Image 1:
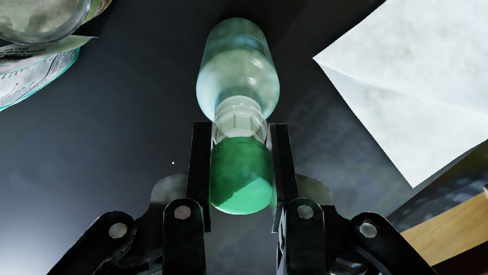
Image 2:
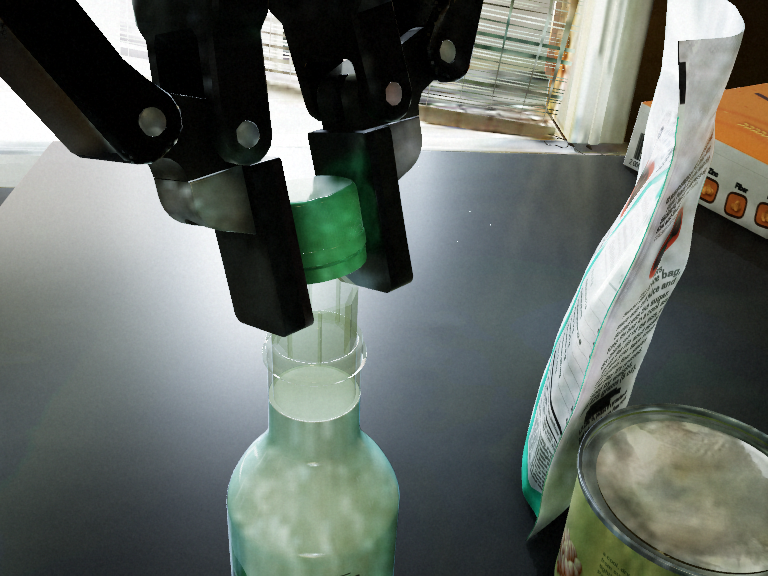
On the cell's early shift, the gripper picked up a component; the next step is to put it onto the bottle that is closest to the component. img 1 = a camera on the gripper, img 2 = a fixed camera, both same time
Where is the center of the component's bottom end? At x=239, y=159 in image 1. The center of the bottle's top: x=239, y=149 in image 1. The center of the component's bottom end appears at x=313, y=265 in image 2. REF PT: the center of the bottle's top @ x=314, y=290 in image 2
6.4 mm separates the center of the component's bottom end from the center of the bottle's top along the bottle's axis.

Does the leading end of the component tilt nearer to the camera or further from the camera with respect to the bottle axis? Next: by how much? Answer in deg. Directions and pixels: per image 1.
Nearer, 14°
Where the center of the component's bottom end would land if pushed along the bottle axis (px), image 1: x=239, y=151
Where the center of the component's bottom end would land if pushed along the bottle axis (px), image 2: x=313, y=288

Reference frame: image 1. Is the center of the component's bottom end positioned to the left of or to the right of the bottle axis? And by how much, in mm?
0 mm
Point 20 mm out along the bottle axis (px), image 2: x=315, y=214
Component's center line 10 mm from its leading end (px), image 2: x=306, y=224
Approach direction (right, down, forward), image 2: [-0.05, 0.85, 0.53]
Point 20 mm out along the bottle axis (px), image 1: x=240, y=177
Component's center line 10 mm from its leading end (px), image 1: x=240, y=178

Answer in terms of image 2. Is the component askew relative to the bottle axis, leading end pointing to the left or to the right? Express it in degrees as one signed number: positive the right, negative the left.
+10

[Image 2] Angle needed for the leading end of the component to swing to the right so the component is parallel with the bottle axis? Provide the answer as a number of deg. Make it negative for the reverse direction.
-10
